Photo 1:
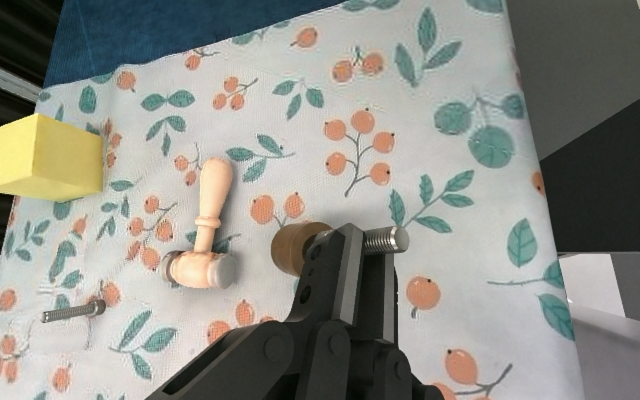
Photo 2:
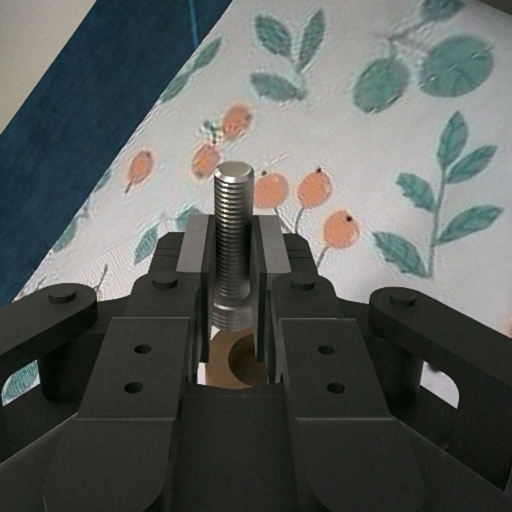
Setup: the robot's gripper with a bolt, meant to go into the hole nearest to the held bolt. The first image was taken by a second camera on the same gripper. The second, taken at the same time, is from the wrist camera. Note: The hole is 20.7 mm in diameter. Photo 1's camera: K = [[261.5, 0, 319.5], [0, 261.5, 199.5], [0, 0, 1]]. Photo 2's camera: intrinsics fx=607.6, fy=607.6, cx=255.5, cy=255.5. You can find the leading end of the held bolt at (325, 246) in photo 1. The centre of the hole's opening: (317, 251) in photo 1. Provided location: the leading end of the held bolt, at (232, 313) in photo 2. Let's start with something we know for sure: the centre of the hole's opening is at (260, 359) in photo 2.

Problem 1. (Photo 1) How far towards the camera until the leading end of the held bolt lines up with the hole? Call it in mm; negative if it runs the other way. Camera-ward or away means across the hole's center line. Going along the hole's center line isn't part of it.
-9.0
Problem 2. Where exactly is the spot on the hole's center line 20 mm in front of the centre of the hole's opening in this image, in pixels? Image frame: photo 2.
(263, 321)
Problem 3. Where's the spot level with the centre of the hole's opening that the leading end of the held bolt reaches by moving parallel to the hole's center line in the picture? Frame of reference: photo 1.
(305, 244)
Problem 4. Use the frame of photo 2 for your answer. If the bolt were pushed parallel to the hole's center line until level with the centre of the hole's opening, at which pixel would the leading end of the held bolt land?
(230, 359)
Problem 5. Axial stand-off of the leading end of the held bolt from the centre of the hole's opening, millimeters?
23.9 mm
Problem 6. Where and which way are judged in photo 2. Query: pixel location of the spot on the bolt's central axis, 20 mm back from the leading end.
(233, 261)
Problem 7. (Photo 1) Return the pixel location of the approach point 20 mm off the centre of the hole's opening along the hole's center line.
(335, 254)
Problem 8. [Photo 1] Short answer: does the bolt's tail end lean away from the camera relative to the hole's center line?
Yes
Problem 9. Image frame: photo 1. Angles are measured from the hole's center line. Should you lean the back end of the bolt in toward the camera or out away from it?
toward
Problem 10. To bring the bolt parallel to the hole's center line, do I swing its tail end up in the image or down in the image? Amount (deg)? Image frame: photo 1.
6.2° down
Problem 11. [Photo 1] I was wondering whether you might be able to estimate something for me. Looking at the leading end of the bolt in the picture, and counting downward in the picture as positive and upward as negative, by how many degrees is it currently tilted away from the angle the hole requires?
+6.2°
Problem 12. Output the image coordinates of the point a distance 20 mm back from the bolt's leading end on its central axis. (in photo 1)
(349, 244)
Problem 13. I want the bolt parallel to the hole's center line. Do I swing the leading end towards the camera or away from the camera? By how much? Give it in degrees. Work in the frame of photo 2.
6.4° away
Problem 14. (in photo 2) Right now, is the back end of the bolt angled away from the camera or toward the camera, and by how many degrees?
Away from the camera, 6.4 degrees
